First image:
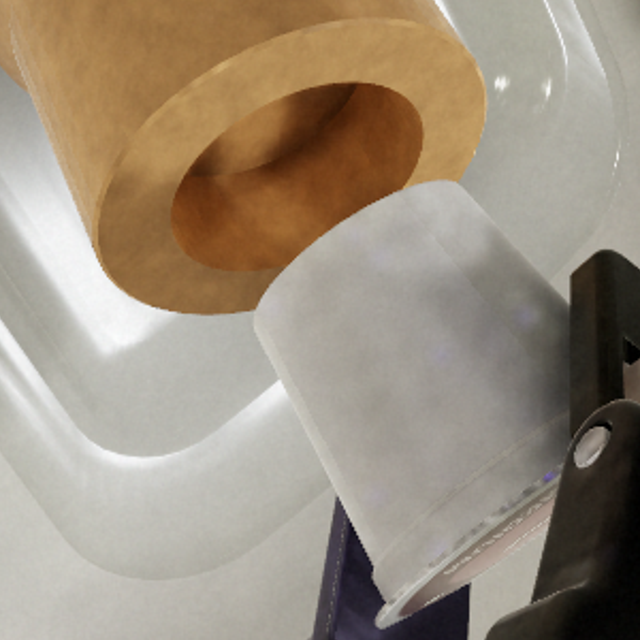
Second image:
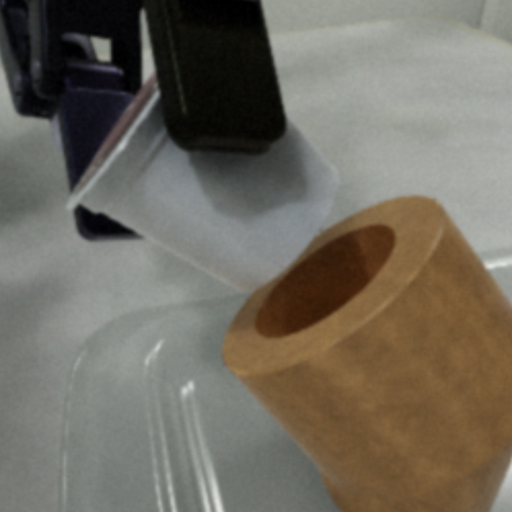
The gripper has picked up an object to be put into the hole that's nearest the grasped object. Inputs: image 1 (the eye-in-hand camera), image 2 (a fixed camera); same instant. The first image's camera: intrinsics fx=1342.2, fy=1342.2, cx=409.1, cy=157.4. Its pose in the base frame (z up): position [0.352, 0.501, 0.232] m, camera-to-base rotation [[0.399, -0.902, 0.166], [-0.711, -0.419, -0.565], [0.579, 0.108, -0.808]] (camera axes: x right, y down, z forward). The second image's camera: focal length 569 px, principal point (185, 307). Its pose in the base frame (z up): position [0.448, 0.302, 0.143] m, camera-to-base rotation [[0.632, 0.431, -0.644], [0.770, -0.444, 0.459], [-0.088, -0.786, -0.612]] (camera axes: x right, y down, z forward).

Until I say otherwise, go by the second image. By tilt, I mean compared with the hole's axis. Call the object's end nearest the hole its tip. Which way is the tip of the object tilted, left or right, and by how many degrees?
Right, 11 degrees

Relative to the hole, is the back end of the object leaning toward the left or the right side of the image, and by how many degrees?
Toward the left side, 11 degrees

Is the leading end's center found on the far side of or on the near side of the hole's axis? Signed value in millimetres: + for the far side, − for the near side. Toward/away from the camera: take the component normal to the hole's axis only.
-2

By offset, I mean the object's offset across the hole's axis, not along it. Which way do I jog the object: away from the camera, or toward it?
away

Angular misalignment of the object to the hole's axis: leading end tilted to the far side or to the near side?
Far side

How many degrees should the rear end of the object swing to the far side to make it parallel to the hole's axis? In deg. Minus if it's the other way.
8
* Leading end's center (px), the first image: (360, 259)
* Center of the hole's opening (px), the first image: (301, 182)
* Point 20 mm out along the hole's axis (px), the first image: (355, 283)
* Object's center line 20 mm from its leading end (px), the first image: (438, 372)
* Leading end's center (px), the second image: (281, 228)
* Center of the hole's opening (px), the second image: (320, 279)
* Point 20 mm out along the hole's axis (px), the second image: (271, 219)
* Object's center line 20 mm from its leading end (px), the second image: (217, 177)
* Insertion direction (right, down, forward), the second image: [0.65, 0.72, 0.25]
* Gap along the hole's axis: 17 mm
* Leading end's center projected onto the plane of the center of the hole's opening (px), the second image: (324, 280)
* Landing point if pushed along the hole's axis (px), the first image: (313, 174)

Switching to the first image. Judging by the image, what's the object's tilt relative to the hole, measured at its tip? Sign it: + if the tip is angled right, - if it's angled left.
-6°

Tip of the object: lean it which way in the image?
Right
